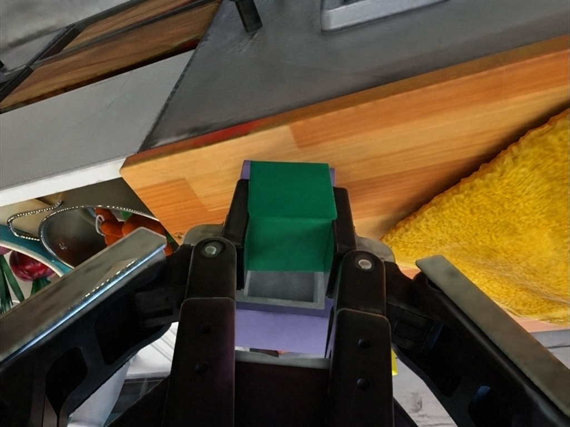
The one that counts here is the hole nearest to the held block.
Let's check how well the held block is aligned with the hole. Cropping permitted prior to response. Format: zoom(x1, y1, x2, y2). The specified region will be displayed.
zoom(150, 140, 330, 320)
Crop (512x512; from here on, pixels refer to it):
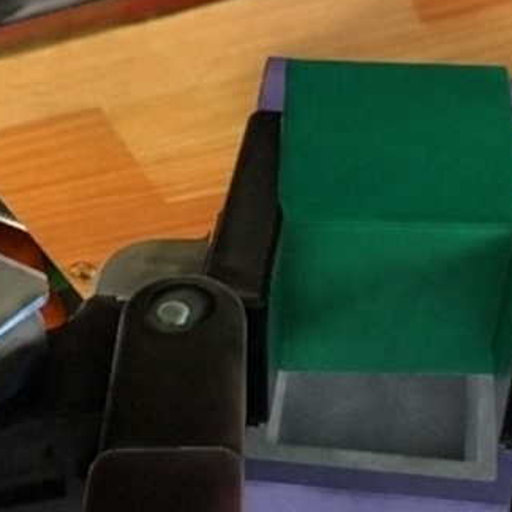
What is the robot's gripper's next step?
Turn the held block 6° clockwise, as seen from its rear end. Move the held block 1.8 mm to the near side. Then slide it straight in.
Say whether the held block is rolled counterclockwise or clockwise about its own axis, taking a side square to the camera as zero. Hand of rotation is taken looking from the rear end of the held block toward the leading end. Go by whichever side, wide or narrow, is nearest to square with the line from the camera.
counterclockwise
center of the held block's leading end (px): (386, 289)
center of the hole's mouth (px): (379, 365)
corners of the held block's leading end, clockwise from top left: (285, 212), (481, 216), (500, 377), (277, 374)
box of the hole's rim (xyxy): [265, 278, 480, 462]
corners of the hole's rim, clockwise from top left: (292, 278), (480, 296), (477, 462), (265, 442)
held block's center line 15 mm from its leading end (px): (393, 215)
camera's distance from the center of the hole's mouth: 16.9 cm
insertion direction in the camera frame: [-0.06, 0.68, 0.73]
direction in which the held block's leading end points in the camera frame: [-0.06, 0.70, 0.72]
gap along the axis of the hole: 15.7 mm
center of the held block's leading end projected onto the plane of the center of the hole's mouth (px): (380, 355)
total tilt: 1°
